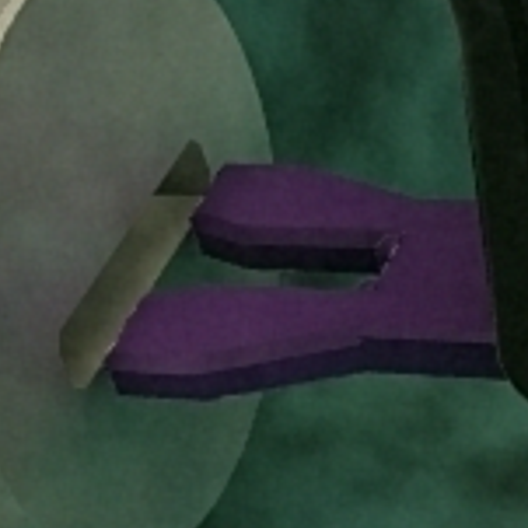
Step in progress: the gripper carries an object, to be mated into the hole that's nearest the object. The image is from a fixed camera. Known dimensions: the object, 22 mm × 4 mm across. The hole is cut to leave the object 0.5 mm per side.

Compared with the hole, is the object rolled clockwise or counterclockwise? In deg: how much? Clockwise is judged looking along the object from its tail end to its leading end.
Counterclockwise, 1°
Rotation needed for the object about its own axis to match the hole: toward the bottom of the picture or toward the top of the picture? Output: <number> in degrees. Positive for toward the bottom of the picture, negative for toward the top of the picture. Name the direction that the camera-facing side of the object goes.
-1
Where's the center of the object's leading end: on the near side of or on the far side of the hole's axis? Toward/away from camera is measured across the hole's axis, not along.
Far side
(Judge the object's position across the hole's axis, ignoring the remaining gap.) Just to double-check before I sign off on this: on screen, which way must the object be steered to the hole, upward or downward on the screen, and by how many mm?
Upward, 1.0 mm
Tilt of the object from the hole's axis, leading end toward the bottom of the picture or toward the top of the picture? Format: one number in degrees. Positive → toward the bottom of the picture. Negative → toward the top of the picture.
0
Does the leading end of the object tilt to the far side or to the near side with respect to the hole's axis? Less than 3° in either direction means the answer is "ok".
ok
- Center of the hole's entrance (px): [139, 259]
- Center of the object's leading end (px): [166, 275]
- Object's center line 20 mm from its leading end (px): [439, 285]
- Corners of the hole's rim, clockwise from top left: [195, 130], [215, 188], [78, 399], [53, 340]
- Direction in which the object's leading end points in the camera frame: [-0.93, -0.07, 0.35]
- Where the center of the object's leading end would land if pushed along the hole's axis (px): [160, 274]
